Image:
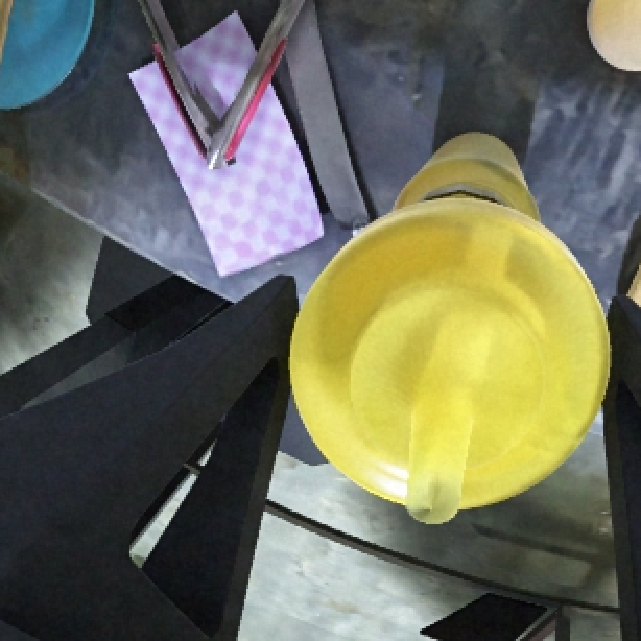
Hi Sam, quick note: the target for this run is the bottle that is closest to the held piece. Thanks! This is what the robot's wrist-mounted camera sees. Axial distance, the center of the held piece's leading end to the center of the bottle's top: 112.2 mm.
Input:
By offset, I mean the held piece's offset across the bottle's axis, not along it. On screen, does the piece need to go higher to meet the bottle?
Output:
No
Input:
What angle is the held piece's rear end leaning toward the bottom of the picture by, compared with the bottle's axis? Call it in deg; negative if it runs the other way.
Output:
-4
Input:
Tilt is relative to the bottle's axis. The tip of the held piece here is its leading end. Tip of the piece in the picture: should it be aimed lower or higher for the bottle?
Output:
higher
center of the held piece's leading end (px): (451, 344)
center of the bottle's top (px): (460, 257)
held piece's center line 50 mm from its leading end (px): (435, 489)
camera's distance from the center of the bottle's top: 22.9 cm
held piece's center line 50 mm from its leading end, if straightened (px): (424, 512)
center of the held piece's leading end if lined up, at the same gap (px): (433, 409)
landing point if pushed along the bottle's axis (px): (470, 219)
